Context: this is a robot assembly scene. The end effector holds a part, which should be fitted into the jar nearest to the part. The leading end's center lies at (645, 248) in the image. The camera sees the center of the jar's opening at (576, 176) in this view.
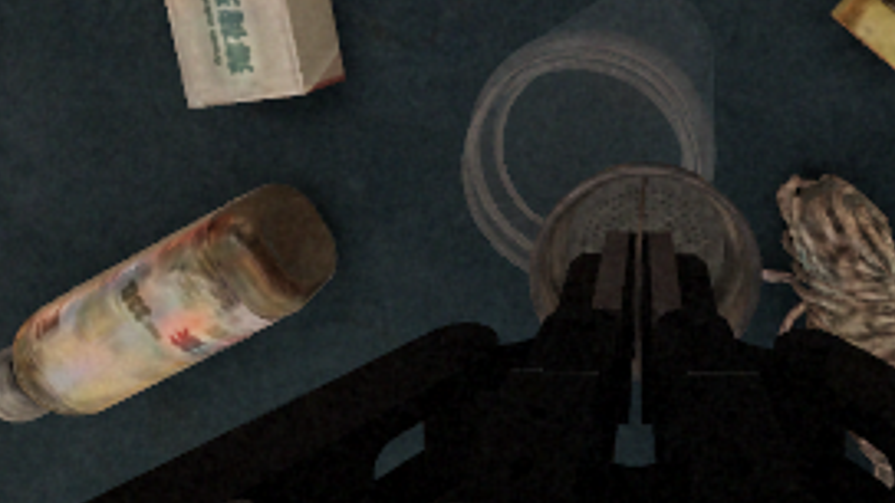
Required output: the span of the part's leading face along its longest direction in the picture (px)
179 px
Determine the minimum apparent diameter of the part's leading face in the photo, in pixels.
165 px
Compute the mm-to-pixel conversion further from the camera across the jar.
3.9
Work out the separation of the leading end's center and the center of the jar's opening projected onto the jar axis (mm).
3.9 mm
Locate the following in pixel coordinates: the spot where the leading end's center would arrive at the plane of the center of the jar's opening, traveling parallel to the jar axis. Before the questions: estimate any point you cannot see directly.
(646, 241)
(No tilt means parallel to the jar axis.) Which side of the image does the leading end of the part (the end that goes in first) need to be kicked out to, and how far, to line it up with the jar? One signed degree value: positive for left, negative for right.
-5°
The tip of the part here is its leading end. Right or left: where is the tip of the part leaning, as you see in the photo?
left
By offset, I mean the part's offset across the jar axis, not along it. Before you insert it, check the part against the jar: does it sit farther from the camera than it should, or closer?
Farther
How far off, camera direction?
9.5 mm too far from the camera.
